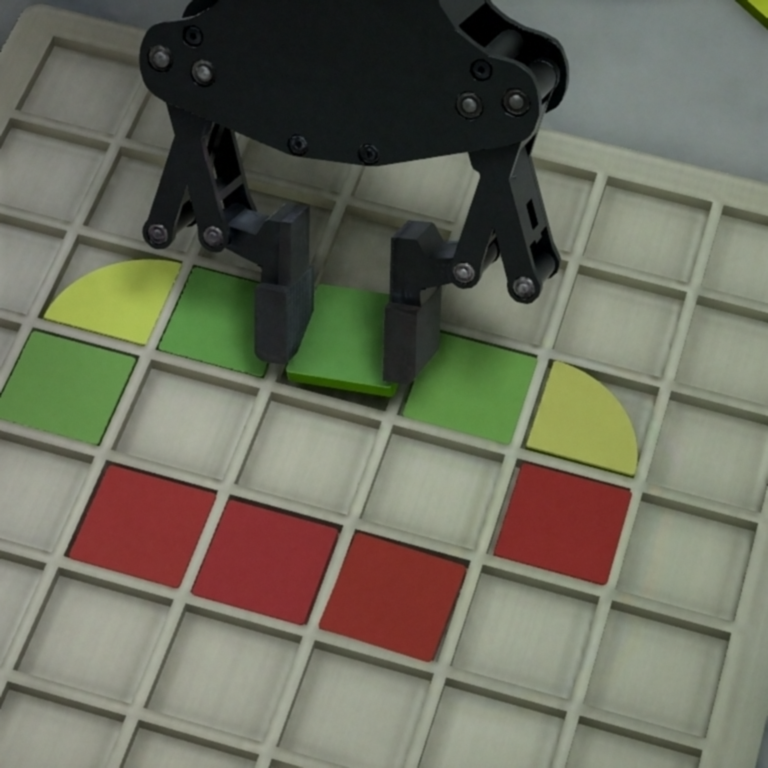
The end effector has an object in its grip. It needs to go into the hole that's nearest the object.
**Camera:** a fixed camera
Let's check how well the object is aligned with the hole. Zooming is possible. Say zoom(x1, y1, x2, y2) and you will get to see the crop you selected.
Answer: zoom(230, 230, 480, 480)
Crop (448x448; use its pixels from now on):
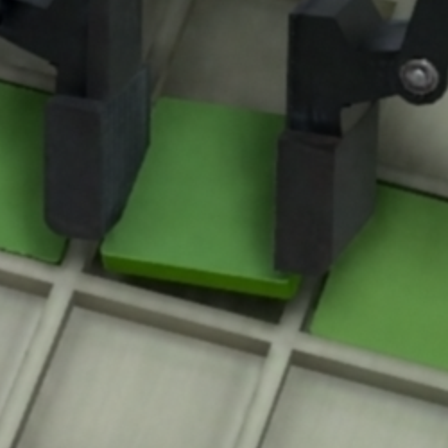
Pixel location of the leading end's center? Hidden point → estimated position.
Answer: [226, 204]
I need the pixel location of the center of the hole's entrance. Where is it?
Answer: [210, 219]
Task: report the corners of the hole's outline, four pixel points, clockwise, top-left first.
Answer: [143, 116], [337, 167], [279, 326], [79, 272]
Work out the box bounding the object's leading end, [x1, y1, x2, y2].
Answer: [102, 112, 349, 300]
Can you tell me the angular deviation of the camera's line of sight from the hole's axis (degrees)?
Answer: 36
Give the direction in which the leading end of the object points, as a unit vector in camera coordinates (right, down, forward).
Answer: [0.15, 0.58, 0.80]
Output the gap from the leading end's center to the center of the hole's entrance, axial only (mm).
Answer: 4.3
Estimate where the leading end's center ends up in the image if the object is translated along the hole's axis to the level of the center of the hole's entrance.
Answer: [225, 224]
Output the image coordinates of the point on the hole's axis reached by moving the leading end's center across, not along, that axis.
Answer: [210, 199]
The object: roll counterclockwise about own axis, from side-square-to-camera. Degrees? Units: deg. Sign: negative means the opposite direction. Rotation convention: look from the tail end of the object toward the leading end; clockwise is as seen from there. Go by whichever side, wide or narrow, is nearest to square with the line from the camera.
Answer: -29
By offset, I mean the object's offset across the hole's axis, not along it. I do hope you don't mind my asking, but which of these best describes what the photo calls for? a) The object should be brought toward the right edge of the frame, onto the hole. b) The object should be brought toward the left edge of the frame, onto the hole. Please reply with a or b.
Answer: b
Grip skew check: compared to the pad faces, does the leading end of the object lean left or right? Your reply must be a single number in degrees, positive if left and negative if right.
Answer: 0
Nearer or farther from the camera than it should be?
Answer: nearer
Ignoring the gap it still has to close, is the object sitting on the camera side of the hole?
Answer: Yes
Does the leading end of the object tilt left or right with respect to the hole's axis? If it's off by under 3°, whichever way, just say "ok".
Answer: right
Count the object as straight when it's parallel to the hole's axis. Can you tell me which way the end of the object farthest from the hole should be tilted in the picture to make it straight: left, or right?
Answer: Right
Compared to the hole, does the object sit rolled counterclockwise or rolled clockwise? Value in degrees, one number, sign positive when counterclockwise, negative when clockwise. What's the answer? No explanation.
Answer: 0
